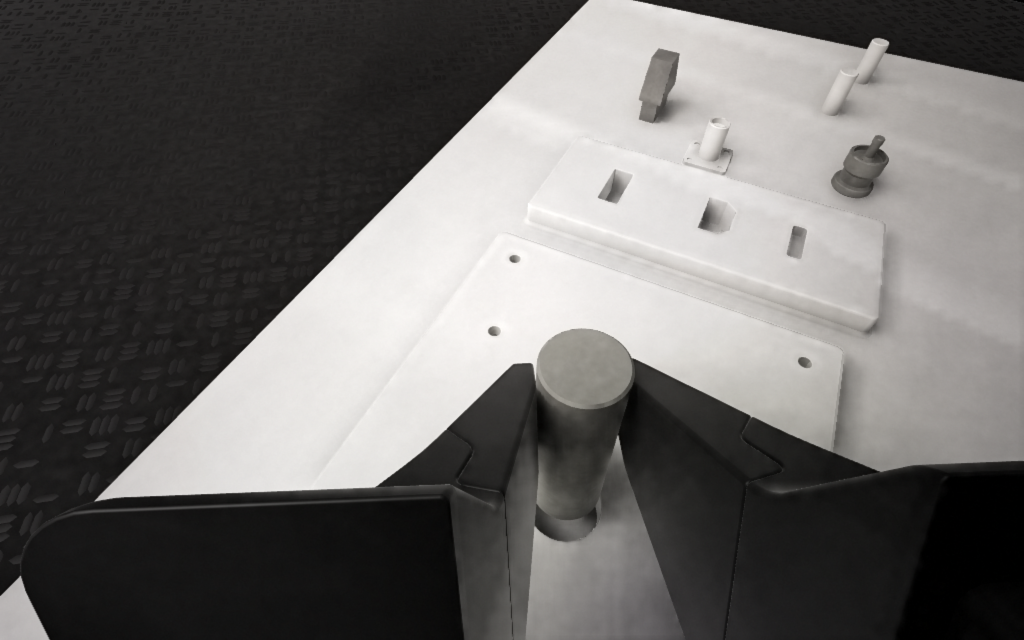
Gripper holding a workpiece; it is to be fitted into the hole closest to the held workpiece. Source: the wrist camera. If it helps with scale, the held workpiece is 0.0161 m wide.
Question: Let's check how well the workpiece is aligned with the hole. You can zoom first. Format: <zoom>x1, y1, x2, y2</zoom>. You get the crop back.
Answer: <zoom>410, 320, 710, 620</zoom>
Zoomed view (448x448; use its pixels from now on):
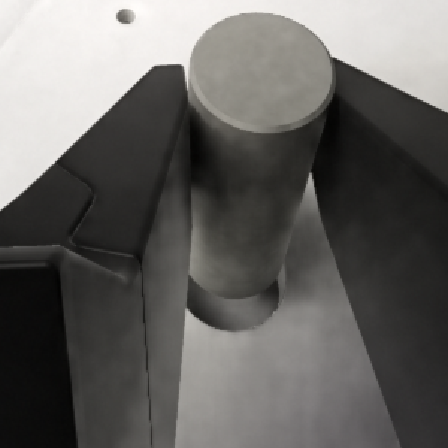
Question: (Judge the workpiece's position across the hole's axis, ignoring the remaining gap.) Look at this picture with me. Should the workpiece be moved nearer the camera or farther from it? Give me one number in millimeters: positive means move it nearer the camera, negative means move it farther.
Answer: +3.3 mm
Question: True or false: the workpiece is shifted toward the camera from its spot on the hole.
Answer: False
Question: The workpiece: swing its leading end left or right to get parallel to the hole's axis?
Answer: left
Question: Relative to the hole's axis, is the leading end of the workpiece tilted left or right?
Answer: right
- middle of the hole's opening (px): (230, 273)
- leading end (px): (232, 248)
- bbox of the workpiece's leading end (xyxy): [180, 200, 283, 300]
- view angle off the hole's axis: 21 degrees
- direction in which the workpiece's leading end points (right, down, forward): [0.01, 0.64, 0.77]
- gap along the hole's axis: 1.4 mm
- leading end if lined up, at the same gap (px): (231, 269)
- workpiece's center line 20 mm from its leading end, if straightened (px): (246, 191)
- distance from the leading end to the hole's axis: 3.4 mm
